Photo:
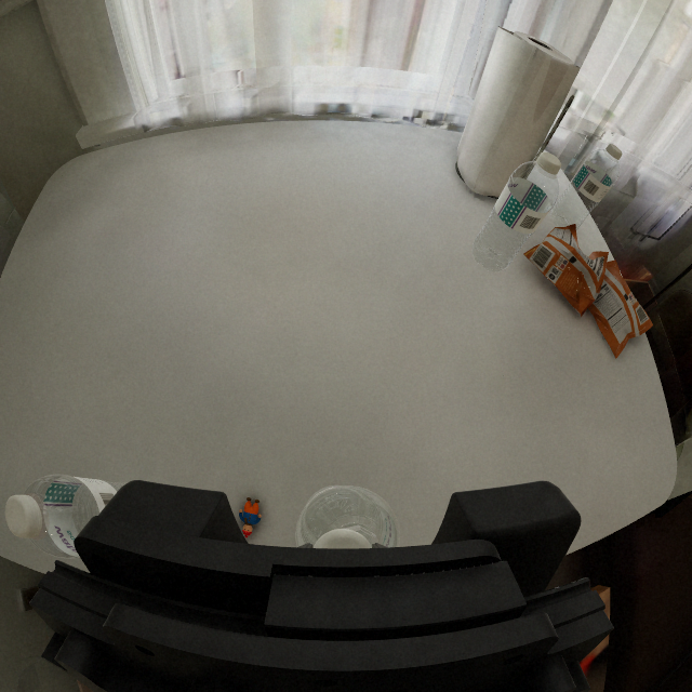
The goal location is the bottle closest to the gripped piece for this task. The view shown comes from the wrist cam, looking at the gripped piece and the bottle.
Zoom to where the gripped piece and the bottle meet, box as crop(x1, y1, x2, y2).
crop(270, 480, 400, 610)
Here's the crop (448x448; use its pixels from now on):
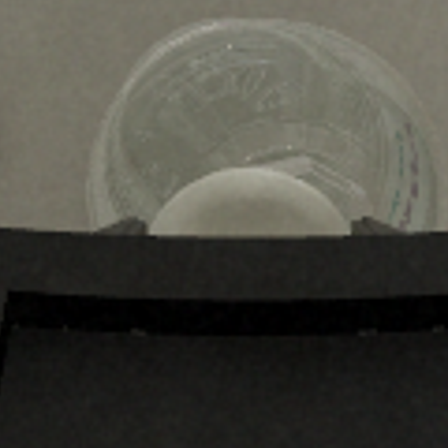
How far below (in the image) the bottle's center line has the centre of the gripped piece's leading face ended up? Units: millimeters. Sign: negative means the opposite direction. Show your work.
Leading end at (249, 266), bottle at (298, 240)
Gap along the axis ≈ 4.5 mm
Pushed straight on, it lands at (247, 259)
Its miss has a component of 18.6 px toward the bottom of the picture
Scale that way ≈ 6.66 px/mm
Offset = 18.6 / 6.66 = 2.8 mm
Answer: +2.8
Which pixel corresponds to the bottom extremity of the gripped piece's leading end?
(249, 363)
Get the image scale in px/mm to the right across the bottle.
7.2
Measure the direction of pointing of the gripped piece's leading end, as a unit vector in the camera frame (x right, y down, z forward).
[-0.01, 0.47, 0.88]
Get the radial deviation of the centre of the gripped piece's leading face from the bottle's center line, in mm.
7.6 mm
